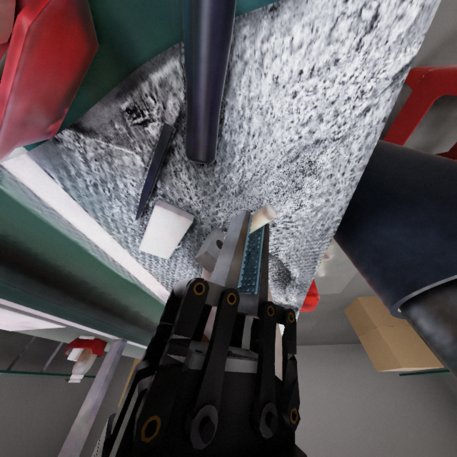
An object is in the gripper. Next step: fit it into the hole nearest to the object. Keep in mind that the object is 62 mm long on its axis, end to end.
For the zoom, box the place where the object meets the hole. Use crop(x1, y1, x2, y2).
crop(170, 190, 270, 290)
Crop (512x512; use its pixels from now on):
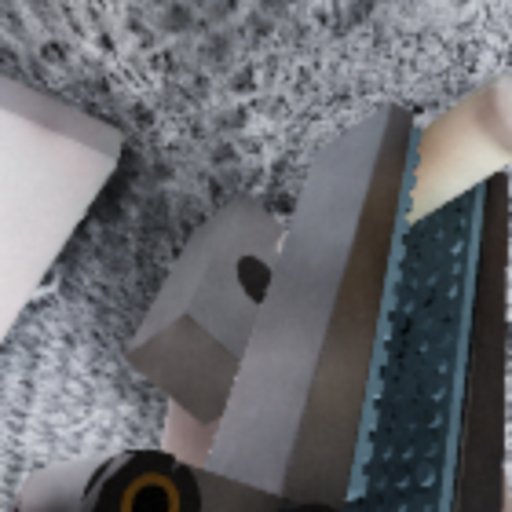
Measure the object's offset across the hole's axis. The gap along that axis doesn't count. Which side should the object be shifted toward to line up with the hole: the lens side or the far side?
the far side
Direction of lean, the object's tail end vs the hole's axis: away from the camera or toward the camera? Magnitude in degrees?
16° toward
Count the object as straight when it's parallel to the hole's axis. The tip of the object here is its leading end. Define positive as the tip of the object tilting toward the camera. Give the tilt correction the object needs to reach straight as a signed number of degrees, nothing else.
16
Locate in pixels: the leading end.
(298, 259)
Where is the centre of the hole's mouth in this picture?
(258, 281)
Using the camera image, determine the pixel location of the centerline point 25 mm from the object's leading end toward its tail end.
(373, 207)
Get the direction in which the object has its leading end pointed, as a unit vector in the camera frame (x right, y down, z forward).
[-0.56, 0.44, 0.70]
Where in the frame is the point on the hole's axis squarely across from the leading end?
(317, 240)
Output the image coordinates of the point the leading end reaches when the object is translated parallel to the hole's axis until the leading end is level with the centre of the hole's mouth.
(237, 300)
